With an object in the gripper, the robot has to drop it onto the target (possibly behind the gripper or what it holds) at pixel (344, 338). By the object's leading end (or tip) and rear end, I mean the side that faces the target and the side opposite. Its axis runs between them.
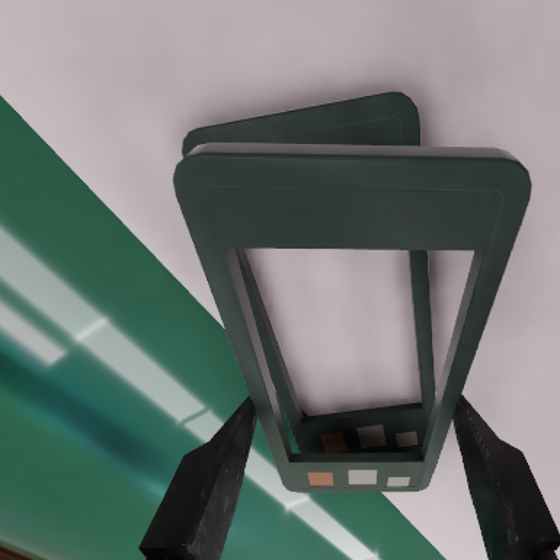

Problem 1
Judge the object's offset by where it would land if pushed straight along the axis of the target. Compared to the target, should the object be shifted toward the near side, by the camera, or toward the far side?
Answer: Toward the near side, 5.9 mm.
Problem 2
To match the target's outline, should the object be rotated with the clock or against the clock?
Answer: against
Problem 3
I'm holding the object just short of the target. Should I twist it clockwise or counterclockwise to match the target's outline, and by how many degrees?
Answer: Counterclockwise, 10 degrees.
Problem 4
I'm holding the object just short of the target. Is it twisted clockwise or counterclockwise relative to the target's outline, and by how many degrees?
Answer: Clockwise, 10 degrees.
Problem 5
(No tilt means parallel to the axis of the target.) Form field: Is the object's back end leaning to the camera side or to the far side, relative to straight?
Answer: The back end leans 12° to the far side.
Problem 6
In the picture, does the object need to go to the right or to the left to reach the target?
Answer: It needs to go to the left.
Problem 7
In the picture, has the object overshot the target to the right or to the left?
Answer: It has overshot to the right.
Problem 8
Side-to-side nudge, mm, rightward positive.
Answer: -5.7 mm
